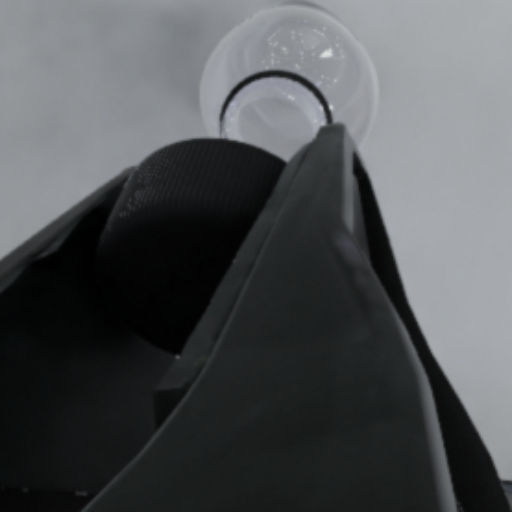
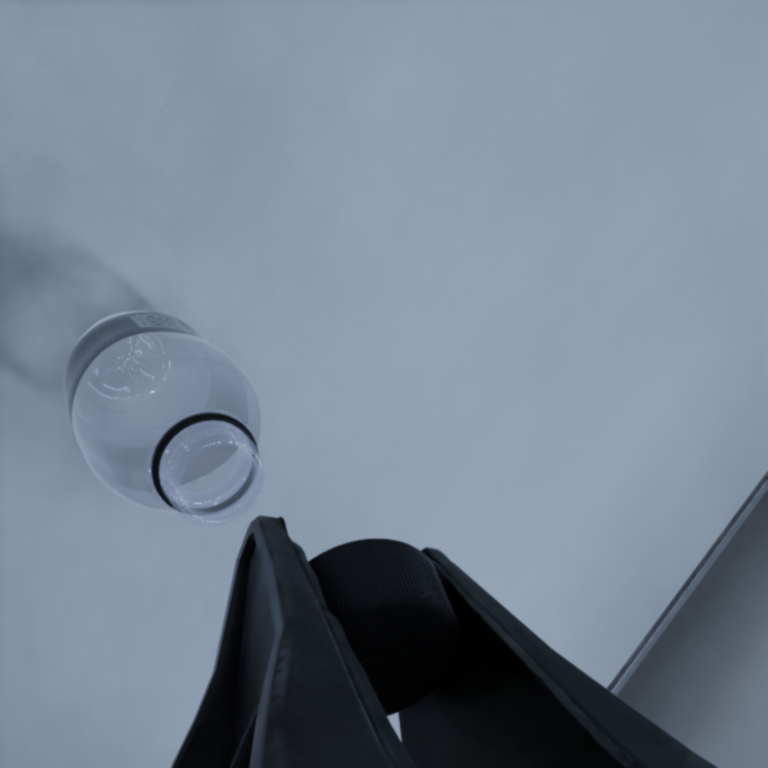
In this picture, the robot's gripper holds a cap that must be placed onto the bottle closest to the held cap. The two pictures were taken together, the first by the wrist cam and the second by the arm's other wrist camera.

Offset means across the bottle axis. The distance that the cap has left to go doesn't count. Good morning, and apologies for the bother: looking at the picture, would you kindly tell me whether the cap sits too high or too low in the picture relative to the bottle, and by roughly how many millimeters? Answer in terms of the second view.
Too high, by 5 mm

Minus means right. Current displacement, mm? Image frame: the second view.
-4 mm

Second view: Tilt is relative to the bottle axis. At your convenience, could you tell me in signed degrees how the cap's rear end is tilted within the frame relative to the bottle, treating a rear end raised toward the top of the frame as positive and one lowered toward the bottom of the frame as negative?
-13°

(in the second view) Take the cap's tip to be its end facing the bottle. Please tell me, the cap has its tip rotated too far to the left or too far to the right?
Too far to the right.
